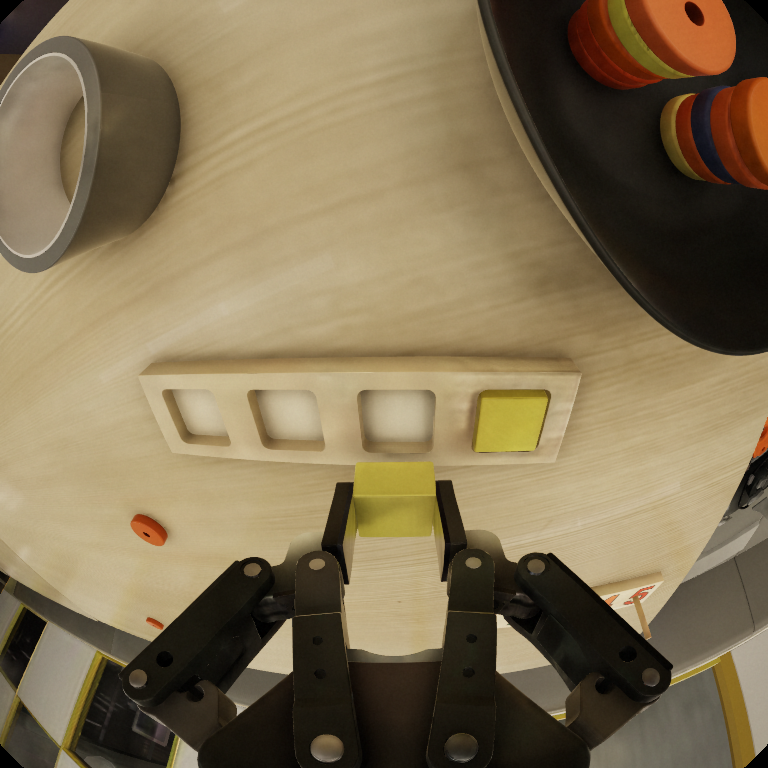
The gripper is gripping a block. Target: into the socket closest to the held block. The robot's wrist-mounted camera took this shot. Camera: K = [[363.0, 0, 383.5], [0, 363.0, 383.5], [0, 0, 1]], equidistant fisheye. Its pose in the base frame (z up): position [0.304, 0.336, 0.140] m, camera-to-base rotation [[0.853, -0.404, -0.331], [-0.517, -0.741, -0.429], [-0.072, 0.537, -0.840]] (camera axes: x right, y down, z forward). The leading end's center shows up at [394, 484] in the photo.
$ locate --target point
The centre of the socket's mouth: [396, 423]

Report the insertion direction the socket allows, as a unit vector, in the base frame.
[0.00, 0.00, -1.00]
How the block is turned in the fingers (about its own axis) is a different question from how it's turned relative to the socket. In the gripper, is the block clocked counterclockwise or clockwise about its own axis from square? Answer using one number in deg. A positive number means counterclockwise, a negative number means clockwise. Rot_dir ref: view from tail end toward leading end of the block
-1
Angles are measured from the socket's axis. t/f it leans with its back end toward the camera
false
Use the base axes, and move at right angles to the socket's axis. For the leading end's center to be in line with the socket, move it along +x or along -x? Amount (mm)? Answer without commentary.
+x, 7.2 mm
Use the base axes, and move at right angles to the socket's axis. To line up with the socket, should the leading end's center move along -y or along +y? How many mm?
+y, 12.6 mm
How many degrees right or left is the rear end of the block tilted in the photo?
3° right.
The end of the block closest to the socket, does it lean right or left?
It leans left.
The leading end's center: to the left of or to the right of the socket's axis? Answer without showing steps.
right
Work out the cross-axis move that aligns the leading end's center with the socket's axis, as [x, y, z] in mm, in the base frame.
[7.2, 12.6, 0.0]
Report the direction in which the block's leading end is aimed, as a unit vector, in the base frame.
[-0.02, 0.08, -1.00]
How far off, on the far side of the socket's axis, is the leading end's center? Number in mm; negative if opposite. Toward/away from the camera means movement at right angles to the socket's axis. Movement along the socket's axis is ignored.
14.5
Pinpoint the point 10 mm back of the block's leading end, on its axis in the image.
[394, 503]
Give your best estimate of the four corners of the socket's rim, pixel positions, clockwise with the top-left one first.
[355, 389], [436, 389], [433, 453], [363, 453]
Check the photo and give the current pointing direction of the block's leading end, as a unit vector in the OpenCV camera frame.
[0.01, -0.59, 0.81]
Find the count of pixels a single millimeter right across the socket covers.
2.2
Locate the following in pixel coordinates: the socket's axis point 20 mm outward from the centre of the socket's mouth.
[394, 454]
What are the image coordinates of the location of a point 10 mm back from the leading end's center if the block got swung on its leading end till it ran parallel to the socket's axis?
[393, 502]
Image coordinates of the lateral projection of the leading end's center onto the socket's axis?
[394, 460]
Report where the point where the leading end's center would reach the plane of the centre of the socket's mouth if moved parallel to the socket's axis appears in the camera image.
[397, 447]
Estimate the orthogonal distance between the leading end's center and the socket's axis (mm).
14.5 mm
